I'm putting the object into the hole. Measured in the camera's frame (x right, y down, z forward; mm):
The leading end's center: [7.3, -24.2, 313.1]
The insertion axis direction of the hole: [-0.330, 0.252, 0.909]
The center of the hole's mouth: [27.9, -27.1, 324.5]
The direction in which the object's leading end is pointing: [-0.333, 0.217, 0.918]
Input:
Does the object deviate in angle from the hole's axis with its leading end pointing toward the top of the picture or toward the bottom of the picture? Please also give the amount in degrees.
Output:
Up, 2.1°

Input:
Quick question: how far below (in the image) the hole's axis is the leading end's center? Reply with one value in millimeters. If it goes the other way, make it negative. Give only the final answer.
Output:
+6

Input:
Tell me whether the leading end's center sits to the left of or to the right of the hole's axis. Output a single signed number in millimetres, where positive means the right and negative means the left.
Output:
-23
